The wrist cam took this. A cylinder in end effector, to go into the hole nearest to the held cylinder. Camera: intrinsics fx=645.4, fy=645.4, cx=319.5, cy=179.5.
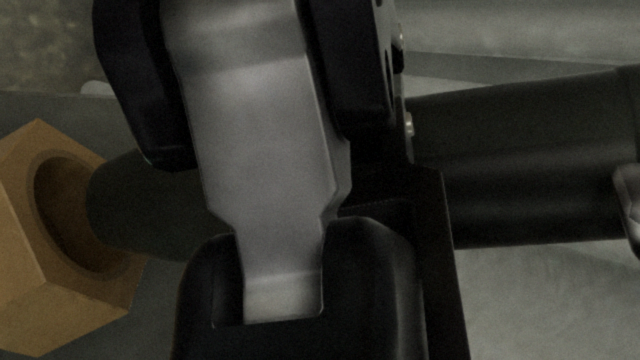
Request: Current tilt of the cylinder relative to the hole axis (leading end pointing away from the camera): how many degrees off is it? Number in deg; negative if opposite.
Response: 6
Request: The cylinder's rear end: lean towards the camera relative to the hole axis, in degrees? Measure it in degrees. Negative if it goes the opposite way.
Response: 6
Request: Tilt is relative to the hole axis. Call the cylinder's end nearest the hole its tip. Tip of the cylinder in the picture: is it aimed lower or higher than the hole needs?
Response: higher
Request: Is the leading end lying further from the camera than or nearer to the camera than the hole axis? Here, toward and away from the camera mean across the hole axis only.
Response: Further
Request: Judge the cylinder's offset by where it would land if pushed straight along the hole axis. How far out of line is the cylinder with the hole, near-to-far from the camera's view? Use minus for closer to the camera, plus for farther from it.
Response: +4 mm
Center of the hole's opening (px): [83, 213]
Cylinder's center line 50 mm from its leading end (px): [270, 189]
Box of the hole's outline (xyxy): [33, 156, 126, 273]
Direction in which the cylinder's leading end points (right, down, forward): [-0.96, 0.10, 0.27]
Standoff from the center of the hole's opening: 6 mm
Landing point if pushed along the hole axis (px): [93, 214]
